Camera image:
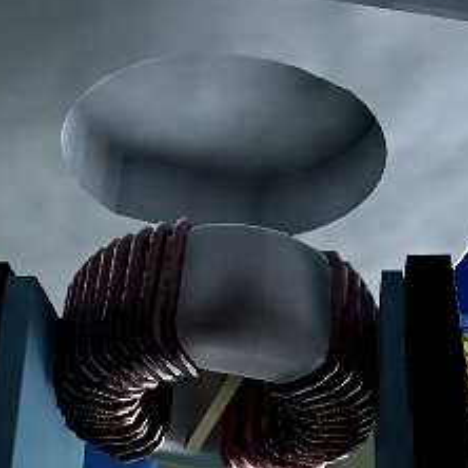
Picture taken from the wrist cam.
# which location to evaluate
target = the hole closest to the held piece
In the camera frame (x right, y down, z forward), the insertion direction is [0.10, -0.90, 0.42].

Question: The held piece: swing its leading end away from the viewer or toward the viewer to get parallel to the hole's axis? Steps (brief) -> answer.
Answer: If it were straight, the held piece would be seen about 63° from end-on
It's seen about 56° from end-on
Its rear end leans 63 - 56 = 7° toward the viewer, so its leading end points away from the viewer
=> Toward

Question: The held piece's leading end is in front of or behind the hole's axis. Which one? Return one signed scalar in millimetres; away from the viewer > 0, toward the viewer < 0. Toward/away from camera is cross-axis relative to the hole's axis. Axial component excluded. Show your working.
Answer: Leading end at (220, 299), hole at (221, 160)
Gap along the axis ≈ 20.2 mm
Pushed straight in, it lands at (231, 158)
Its miss has a component of 1.9 px toward the viewer
Scale that way ≈ 4.51 px/mm
Offset = 1.9 / 4.51 = 0.4 mm
=> -0.4

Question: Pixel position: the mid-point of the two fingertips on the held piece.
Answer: (215, 326)

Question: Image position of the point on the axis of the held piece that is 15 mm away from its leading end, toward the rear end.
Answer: (213, 410)

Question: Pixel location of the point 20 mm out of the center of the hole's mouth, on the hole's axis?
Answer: (210, 298)

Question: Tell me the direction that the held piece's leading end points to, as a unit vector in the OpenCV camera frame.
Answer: [0.09, -0.85, 0.52]
